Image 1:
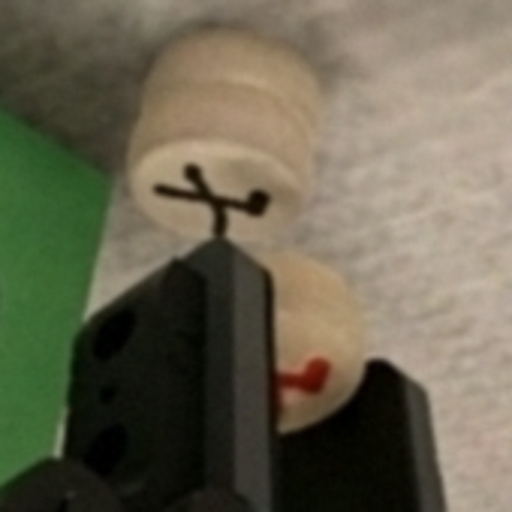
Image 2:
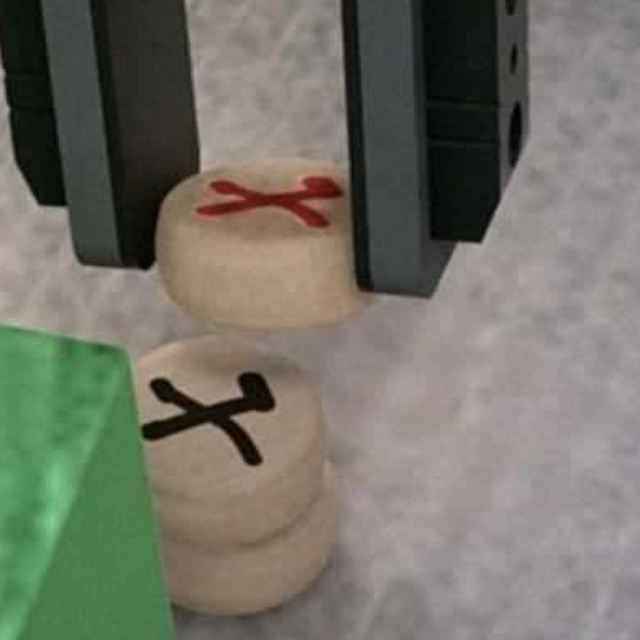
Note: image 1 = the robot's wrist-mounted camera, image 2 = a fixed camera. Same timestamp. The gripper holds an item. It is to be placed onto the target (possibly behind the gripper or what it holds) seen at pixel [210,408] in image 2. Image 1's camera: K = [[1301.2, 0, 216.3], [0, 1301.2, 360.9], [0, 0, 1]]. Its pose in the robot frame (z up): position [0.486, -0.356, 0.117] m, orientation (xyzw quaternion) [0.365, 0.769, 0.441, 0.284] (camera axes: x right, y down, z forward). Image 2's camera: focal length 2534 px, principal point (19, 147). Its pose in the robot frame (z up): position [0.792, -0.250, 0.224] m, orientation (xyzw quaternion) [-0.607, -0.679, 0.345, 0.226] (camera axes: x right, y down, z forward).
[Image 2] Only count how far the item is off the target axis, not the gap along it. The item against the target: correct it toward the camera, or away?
toward the camera
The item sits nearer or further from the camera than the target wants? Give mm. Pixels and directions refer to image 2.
Further, 2 mm.
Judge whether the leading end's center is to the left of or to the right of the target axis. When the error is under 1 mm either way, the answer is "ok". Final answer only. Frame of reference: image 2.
right
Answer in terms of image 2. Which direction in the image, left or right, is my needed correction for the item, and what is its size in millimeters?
Left, 8 mm
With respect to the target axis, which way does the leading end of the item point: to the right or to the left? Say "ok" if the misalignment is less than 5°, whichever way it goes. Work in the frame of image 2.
ok
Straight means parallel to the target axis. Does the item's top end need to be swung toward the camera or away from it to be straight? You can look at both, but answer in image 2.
The top end needs to be swung toward the camera.
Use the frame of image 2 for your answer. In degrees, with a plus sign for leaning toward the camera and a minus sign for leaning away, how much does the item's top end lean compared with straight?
-20°
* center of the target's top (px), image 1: (215, 197)
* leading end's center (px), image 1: (263, 318)
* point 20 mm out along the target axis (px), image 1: (197, 330)
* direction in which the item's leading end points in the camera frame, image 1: [-0.07, -0.71, 0.70]
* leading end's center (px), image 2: (277, 287)
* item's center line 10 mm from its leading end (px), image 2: (273, 198)
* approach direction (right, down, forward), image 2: [0.11, 0.74, 0.66]
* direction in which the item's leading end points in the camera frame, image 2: [0.08, 0.93, 0.36]
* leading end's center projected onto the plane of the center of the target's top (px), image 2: (284, 392)
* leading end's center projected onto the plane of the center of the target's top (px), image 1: (275, 212)
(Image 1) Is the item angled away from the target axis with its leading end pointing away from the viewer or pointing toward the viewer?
away
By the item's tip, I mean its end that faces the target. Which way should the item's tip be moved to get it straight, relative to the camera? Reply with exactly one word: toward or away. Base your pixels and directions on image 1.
toward
